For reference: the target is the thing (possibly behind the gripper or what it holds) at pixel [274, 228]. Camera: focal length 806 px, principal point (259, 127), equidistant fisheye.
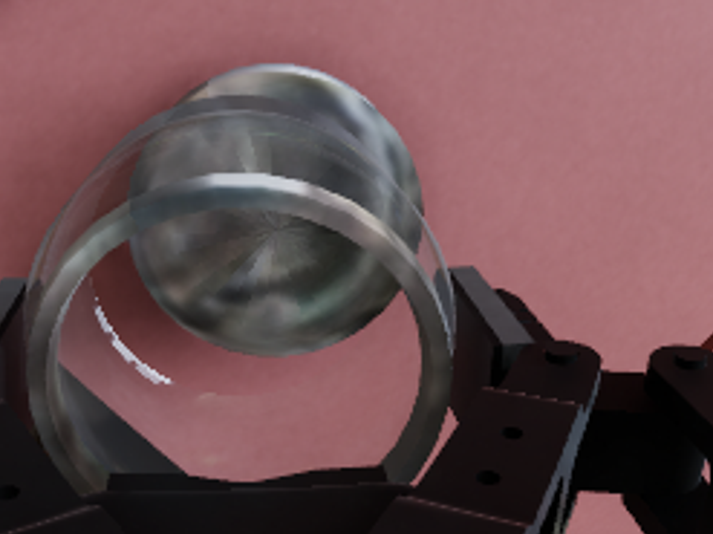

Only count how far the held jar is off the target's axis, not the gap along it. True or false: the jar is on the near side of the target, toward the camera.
False
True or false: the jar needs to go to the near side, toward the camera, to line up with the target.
True
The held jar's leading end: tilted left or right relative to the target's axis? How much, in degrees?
left, 1 deg
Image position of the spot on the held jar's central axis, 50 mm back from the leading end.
(239, 359)
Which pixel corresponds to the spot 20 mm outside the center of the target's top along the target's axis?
(277, 257)
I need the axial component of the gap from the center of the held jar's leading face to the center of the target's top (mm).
3.6 mm
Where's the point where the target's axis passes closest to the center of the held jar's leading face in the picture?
(275, 232)
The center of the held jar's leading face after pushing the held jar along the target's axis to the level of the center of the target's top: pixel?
(239, 256)
